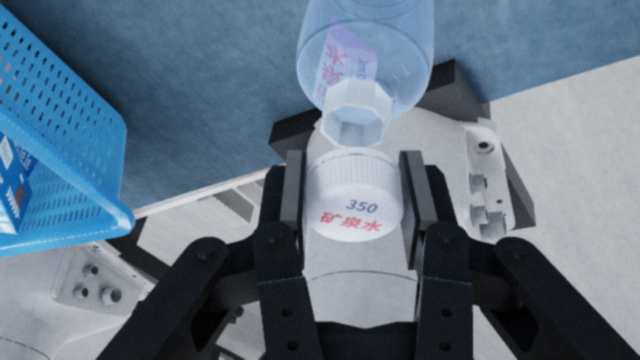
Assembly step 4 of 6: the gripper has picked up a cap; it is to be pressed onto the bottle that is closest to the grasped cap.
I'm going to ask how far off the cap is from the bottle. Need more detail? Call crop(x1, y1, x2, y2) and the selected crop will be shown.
crop(210, 70, 440, 300)
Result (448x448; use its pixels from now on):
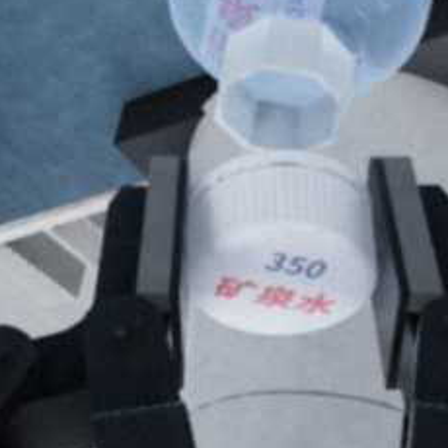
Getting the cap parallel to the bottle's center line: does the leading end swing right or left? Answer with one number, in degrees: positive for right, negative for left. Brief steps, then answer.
Leading end at (279, 210)
10 mm back along its center line: (281, 254)
If it were straight, that would be at (272, 255)
The difference has a component of 7.9 px right
At about 5.72 px/mm, that's 7.9 / 5.72 = 1.4 mm
Its tail end leans asin(1.4 / 10) = 8° that way, so its leading end points left
=> 8
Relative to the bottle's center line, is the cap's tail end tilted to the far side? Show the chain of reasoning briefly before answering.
Leading end at (279, 210)
10 mm back along its center line: (281, 254)
If it were straight, that would be at (272, 255)
The difference has a component of 1.8 px to the near side
At about 3.2 px/mm, that's 1.8 / 3.2 = 0.6 mm
Its tail end leans asin(0.6 / 10) = 3° that way, so its leading end points to the far side
=> no
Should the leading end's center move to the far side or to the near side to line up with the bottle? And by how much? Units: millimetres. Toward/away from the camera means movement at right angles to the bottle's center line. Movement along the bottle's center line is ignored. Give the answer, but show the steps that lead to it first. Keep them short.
Leading end at (279, 210), bottle at (280, 112)
Gap along the axis ≈ 25.5 mm
Pushed straight on, it lands at (293, 106)
Its miss has a component of 8.1 px to the near side
Scale that way ≈ 3.43 px/mm
Offset = 8.1 / 3.43 = 2.4 mm
=> far side, 2.4 mm
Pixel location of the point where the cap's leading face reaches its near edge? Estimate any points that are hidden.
(287, 148)
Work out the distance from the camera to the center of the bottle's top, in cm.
20.7 cm
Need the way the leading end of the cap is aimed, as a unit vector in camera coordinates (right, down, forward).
[0.00, -0.78, 0.63]
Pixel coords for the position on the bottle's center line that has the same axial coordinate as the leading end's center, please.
(265, 216)
